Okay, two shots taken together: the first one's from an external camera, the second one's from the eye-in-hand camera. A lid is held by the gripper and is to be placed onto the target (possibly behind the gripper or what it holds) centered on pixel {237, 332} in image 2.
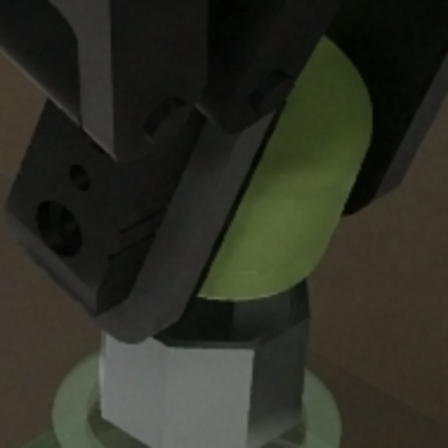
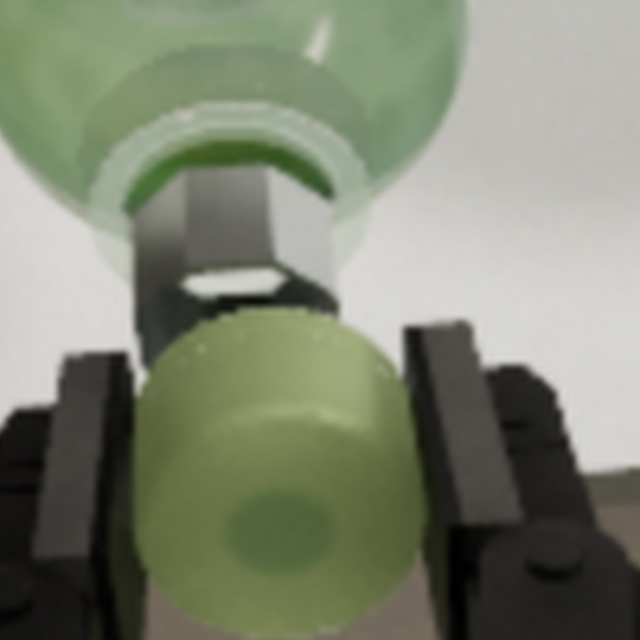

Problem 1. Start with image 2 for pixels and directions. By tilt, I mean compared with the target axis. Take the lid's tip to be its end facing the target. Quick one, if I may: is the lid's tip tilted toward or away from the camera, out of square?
Away
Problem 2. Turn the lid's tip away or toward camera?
toward
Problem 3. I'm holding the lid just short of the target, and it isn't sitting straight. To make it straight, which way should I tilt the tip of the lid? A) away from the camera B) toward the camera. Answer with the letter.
B
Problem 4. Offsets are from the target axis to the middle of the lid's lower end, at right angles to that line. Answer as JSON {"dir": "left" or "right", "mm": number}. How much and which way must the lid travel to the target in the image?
{"dir": "left", "mm": 3.0}
